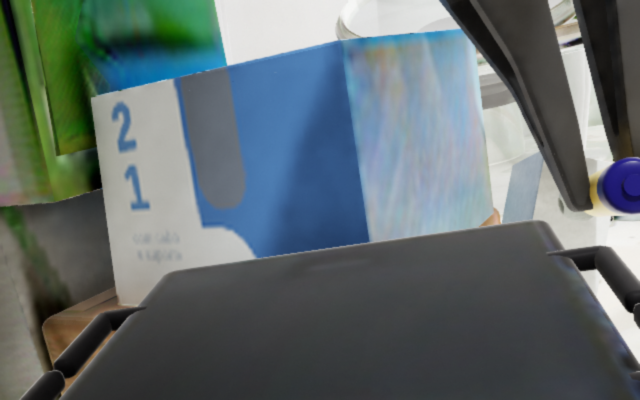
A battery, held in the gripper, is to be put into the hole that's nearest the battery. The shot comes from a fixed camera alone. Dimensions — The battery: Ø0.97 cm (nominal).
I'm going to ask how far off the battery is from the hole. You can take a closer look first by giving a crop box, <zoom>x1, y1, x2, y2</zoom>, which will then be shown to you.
<zoom>440, 110, 630, 300</zoom>
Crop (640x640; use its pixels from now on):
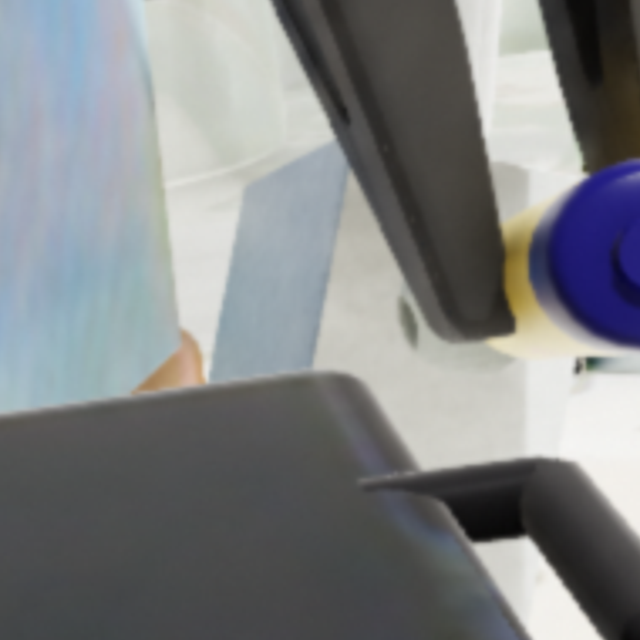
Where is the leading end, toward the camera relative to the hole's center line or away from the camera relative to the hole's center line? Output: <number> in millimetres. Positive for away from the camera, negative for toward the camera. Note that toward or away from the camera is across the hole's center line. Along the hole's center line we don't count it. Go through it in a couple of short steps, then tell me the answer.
Leading end at [535, 287], hole at [467, 308]
Gap along the axis ≈ 19.9 mm
Pushed straight in, it lands at [427, 314]
Its miss has a component of 39.7 px toward the camera
Scale that way ≈ 12.96 px/mm
Offset = 39.7 / 12.96 = 3.1 mm
So: -3.1
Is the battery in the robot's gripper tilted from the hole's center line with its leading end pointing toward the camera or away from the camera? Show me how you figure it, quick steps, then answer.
If it were straight, the battery would be seen about 23° from end-on
It's seen about 8° from end-on
Its rear end leans 23 - 8 = 15° toward the camera, so its leading end points away from the camera
So: away
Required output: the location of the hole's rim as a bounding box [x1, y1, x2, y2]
[397, 240, 536, 377]
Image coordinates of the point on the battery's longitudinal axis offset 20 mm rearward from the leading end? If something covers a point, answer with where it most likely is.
[583, 274]
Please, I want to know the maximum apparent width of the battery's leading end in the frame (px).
156
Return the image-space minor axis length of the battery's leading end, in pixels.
143
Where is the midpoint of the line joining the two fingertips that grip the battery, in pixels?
[579, 325]
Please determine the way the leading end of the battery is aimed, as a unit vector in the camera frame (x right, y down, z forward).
[0.28, 0.03, 0.96]
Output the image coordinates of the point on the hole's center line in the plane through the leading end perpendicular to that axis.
[580, 281]
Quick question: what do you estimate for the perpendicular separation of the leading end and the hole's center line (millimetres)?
3.1
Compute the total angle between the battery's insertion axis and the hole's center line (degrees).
15
